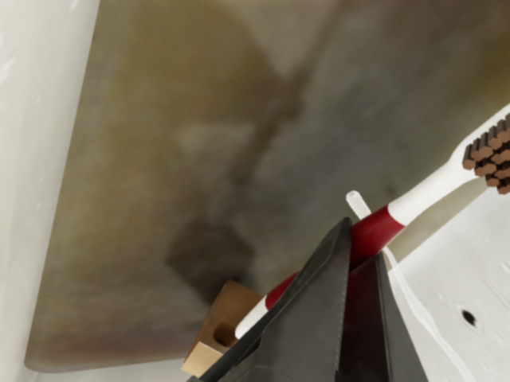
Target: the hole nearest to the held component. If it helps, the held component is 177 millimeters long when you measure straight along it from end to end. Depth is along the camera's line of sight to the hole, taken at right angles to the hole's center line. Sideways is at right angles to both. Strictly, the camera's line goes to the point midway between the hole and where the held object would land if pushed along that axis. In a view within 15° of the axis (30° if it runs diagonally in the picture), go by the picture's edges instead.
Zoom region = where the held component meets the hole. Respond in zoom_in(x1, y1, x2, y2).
zoom_in(180, 282, 280, 382)
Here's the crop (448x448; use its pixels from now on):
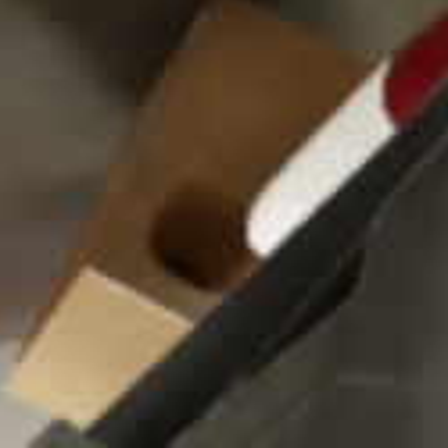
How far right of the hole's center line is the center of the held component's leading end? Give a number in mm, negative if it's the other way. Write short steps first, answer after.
Leading end at (260, 242), hole at (205, 237)
Gap along the axis ≈ 5.8 mm
Pushed straight in, it lands at (243, 263)
Its miss has a component of 45.5 px right
Scale that way ≈ 8.53 px/mm
Offset = 45.5 / 8.53 = 5.3 mm
=> 5.3
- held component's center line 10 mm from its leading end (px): (303, 210)
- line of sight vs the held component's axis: 36°
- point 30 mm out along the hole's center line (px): (297, 117)
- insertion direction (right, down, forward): [-0.38, 0.66, 0.65]
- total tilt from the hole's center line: 9°
